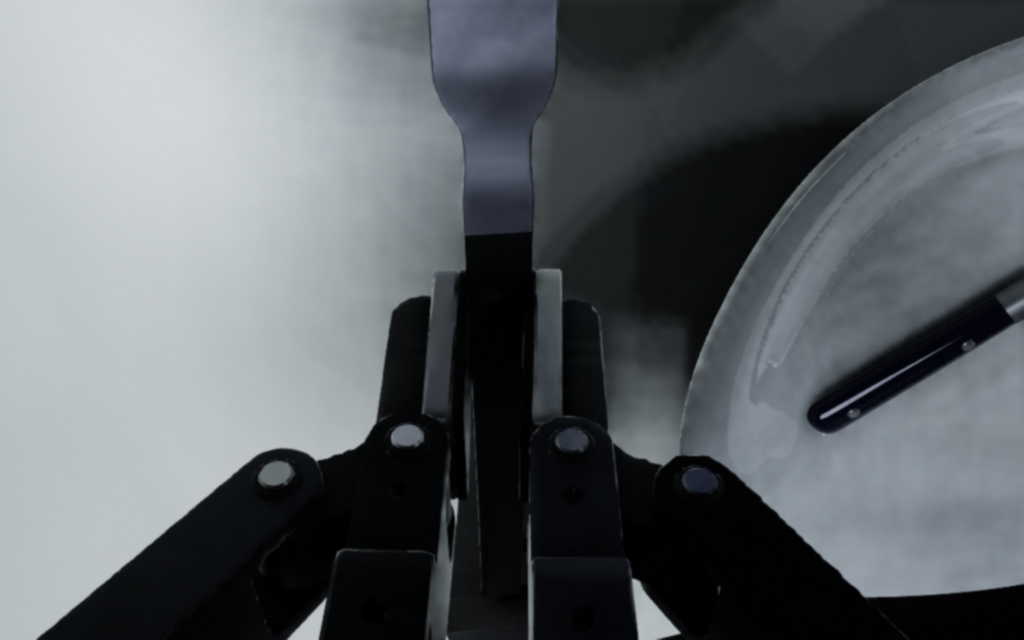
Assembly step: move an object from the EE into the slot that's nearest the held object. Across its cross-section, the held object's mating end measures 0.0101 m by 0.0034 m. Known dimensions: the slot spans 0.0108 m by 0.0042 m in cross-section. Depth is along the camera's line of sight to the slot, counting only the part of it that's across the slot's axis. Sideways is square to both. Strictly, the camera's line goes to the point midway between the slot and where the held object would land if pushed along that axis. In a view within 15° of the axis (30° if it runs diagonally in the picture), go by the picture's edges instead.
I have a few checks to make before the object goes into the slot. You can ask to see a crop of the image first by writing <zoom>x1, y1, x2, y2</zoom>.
<zoom>440, 500, 580, 640</zoom>
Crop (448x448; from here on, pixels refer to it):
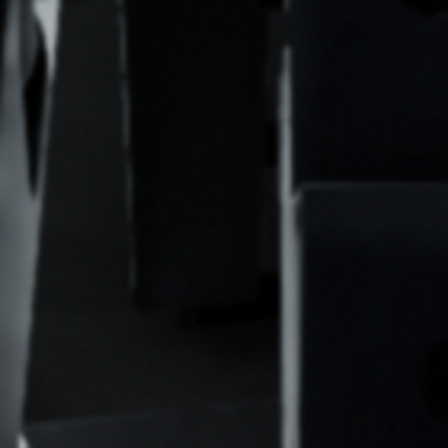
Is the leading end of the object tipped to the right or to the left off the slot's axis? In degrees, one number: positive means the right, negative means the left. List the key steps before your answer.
Leading end at (195,300)
30 mm back along its center line: (194,73)
If it were straight, that would be at (87,81)
The difference has a component of 99.2 px to the right
At about 13.87 px/mm, that's 99.2 / 13.87 = 7.2 mm
Its tail end leans asin(7.2 / 30) = 14° that way, so its leading end points to the left
=> -14
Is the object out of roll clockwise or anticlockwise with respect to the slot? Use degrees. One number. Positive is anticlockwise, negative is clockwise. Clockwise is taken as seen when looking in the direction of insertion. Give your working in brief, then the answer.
Across its leading end, its midline runs from (134,305) to (257,295)
Matched to the slot, that would run from (134,298) to (257,302)
So it's rolled about 8° anticlockwise
=> +8
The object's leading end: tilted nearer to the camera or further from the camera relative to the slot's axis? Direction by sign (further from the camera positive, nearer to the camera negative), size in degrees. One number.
+6
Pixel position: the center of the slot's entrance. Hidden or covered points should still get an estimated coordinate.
(245,297)
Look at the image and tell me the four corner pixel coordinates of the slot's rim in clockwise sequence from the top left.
(181,282), (312,267), (311,313), (178,328)
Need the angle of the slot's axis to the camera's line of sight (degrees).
35 degrees
